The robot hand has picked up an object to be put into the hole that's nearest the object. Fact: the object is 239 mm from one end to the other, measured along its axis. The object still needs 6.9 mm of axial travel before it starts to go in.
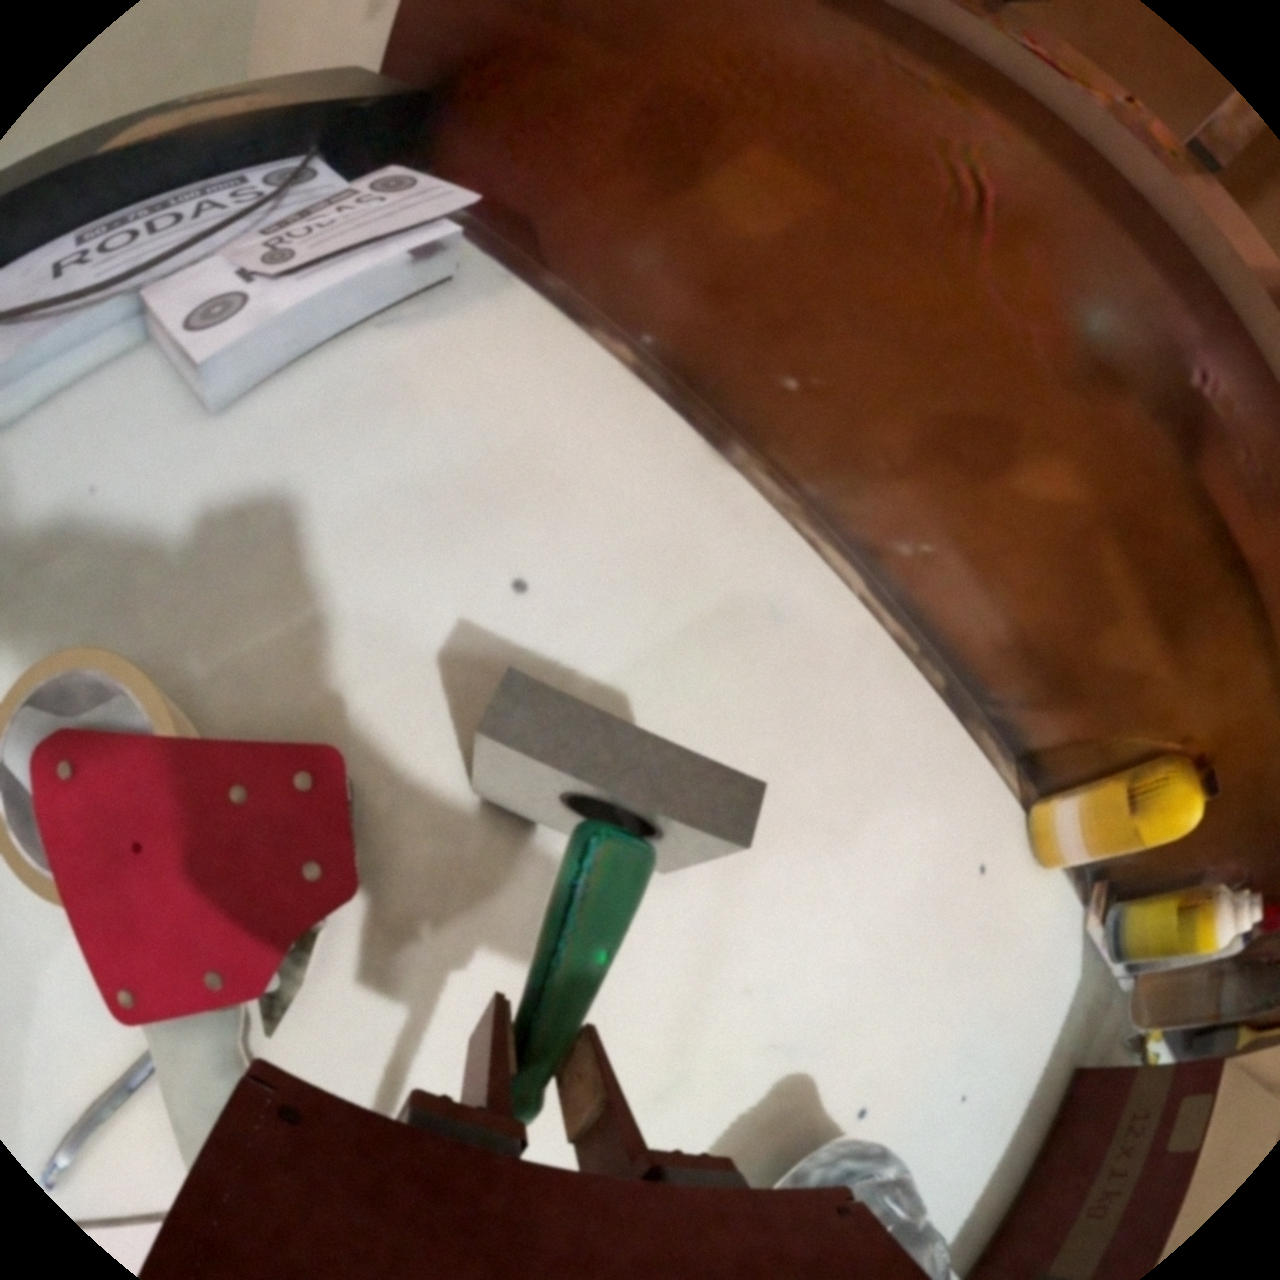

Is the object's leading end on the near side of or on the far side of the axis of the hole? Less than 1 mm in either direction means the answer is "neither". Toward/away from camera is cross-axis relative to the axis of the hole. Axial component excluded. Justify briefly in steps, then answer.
Leading end at (619, 834), hole at (611, 817)
Gap along the axis ≈ 6.9 mm
Pushed straight in, it lands at (625, 816)
Its miss has a component of 5.9 px to the near side
Scale that way ≈ 0.74 px/mm
Offset = 5.9 / 0.74 = 8.0 mm
So: near side
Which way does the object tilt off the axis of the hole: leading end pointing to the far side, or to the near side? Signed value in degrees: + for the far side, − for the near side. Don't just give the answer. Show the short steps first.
If it were straight, the object would be seen about 76° from end-on
It's seen about 77° from end-on
Its tail end leans 77 - 76 = 1° to the far side, so its leading end points to the near side
So: -1
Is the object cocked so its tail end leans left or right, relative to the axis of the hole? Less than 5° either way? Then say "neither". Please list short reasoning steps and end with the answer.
Leading end at (619, 834)
50 mm back along its center line: (568, 969)
If it were straight, that would be at (567, 969)
The difference has a component of 0.4 px right
At about 3.12 px/mm, that's 0.4 / 3.12 = 0.1 mm
Its tail end leans asin(0.1 / 50) = 0° that way
So: neither
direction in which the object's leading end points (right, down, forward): [0.32, -0.78, 0.54]
